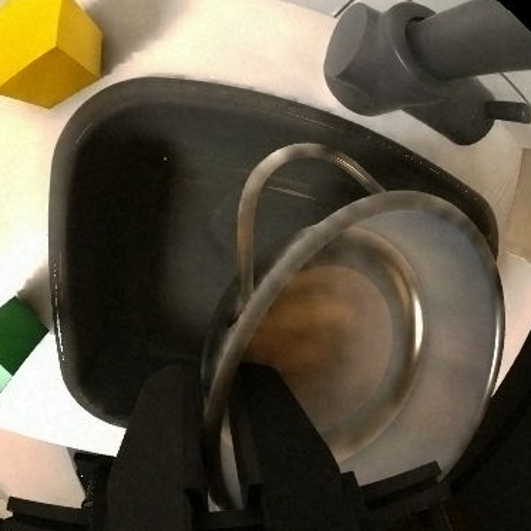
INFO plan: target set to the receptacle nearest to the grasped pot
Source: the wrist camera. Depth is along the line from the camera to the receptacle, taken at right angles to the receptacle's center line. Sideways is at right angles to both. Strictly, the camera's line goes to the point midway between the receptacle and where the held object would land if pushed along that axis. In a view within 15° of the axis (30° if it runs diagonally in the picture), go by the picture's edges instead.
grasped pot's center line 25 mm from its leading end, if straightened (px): (348, 394)
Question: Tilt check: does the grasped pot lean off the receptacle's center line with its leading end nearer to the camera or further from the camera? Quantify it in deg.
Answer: 8 degrees further
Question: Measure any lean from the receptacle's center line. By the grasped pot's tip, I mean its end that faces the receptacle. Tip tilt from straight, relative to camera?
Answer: 8° away from the camera.
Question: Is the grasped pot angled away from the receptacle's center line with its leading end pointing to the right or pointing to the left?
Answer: left
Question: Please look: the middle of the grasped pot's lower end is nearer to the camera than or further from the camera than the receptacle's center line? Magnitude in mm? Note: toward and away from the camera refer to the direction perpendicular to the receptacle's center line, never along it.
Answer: 12.1 mm further
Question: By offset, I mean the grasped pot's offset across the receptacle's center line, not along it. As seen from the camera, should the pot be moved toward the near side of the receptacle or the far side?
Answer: near
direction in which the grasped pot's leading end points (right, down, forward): [-0.22, -0.22, 0.95]
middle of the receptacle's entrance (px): (305, 319)
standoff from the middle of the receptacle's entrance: 15.5 mm
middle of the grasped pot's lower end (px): (326, 356)
